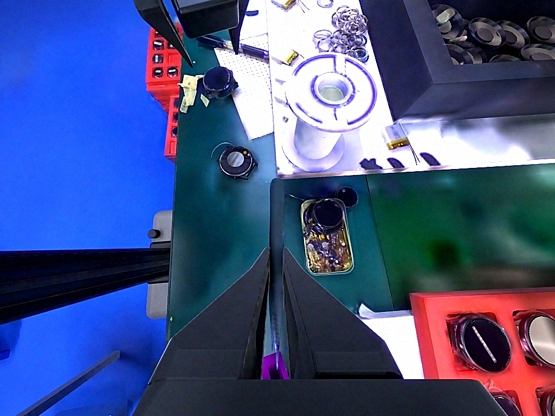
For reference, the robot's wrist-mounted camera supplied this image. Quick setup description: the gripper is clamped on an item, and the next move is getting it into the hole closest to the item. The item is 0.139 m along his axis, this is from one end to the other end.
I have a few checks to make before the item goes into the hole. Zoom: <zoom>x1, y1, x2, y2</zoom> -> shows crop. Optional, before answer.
<zoom>200, 276, 340, 416</zoom>
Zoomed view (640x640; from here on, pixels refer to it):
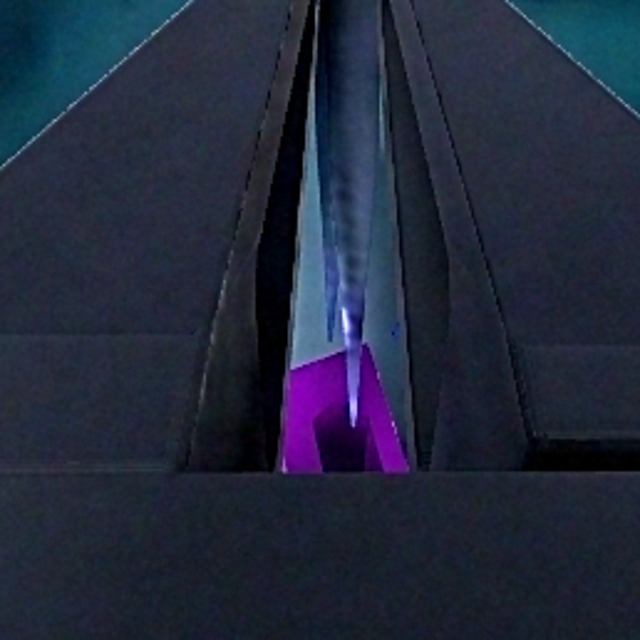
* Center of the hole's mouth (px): (351, 464)
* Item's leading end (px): (341, 380)
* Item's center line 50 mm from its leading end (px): (345, 122)
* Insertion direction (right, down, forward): [-0.03, 0.96, 0.29]
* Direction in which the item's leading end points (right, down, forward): [-0.02, 0.98, 0.19]
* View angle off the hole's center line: 27.7°
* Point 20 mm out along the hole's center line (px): (355, 380)
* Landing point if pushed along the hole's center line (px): (339, 420)
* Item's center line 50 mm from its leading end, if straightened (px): (350, 150)
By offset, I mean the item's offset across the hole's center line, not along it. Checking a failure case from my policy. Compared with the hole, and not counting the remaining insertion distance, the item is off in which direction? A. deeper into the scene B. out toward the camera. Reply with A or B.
A
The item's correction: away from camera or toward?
Toward the camera.
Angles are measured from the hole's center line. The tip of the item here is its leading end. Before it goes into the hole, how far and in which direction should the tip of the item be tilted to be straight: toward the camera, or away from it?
5.9° away from the camera
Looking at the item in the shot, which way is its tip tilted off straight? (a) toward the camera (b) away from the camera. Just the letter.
a
